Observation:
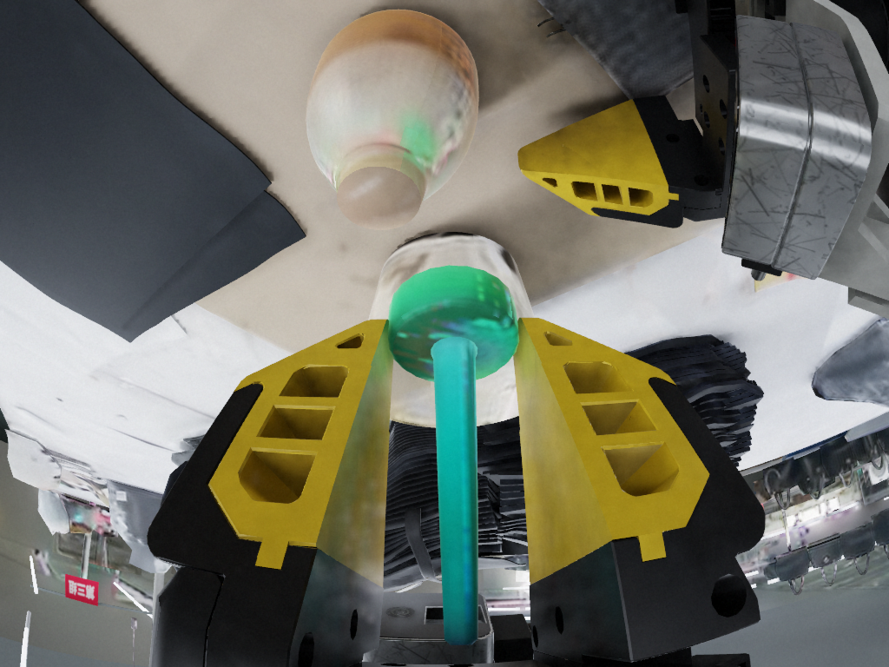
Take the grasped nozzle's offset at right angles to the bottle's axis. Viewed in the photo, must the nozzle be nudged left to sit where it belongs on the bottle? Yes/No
Yes
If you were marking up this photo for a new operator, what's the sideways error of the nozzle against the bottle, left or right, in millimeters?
Right, 20.8 mm
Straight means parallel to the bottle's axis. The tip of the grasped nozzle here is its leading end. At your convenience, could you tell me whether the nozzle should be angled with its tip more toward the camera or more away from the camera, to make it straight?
Toward
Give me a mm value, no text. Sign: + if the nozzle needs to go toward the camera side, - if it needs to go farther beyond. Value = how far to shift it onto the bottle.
9.1
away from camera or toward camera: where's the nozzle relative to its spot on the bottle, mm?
away from camera, 9.1 mm
